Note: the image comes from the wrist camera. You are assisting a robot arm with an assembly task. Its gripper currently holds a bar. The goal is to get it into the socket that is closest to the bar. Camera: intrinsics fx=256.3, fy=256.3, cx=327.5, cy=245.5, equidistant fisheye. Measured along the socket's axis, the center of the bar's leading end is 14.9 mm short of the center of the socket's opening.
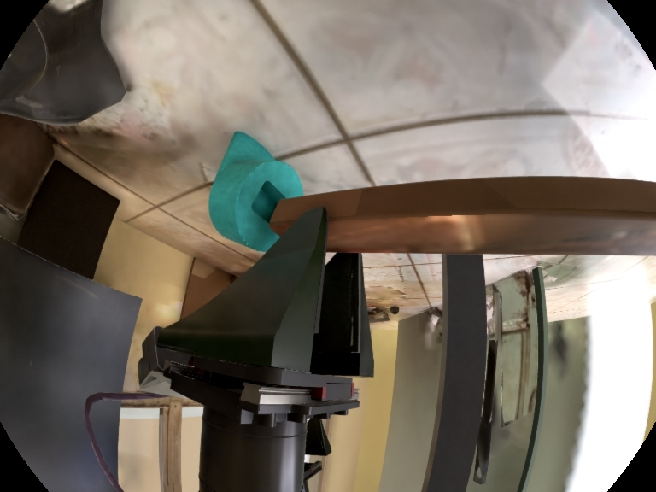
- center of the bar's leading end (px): (290,226)
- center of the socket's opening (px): (274,207)
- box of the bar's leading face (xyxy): [267, 197, 309, 253]
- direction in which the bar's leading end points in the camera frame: [-0.83, -0.01, 0.56]
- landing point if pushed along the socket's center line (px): (275,222)
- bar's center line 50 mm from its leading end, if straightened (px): (355,244)
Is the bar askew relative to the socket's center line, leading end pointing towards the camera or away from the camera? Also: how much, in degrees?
away, 1.8°
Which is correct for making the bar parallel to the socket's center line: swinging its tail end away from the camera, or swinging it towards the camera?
away
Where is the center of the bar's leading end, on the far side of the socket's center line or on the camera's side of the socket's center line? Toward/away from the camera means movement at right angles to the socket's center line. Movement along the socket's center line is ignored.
far side
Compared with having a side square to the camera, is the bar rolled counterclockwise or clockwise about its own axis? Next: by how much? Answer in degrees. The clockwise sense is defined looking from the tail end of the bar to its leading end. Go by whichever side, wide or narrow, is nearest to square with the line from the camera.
clockwise, 34.1°
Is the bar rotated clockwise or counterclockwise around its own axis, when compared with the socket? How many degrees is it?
clockwise, 4.3°
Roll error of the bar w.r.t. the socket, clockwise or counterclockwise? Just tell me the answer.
clockwise
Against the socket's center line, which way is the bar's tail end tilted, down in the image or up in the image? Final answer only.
up
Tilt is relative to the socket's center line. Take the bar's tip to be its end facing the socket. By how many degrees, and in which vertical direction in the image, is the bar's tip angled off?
13.4° down
